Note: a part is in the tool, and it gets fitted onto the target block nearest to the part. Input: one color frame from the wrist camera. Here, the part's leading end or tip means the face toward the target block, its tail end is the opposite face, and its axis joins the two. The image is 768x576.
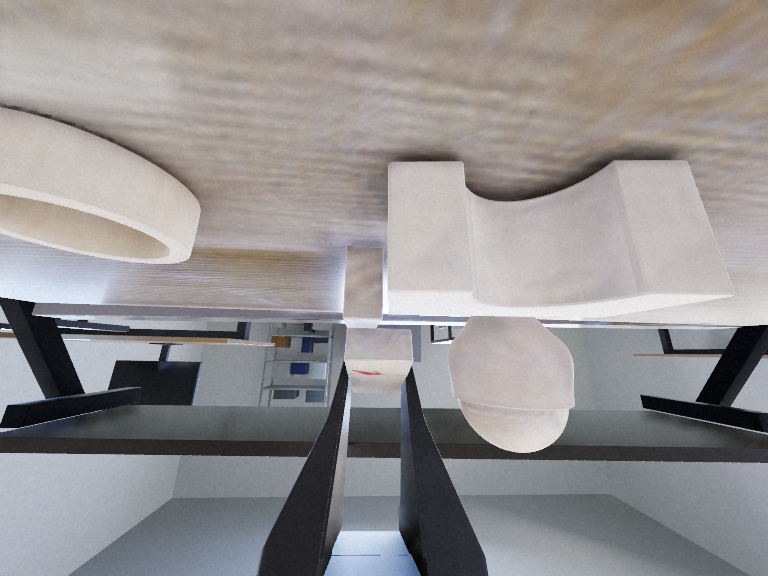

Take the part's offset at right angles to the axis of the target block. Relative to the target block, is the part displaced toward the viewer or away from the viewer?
Away from the viewer

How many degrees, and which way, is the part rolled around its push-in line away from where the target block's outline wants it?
4° counterclockwise.

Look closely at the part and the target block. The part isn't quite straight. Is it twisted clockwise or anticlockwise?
anticlockwise

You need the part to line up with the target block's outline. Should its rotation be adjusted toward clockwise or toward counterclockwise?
It should be adjusted toward clockwise.

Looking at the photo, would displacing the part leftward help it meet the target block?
Yes

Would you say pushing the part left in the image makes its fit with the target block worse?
No

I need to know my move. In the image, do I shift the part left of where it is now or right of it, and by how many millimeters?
Left of it, 8 mm

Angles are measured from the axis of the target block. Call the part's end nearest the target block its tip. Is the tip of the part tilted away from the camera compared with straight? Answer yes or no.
yes

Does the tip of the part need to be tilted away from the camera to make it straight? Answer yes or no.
no
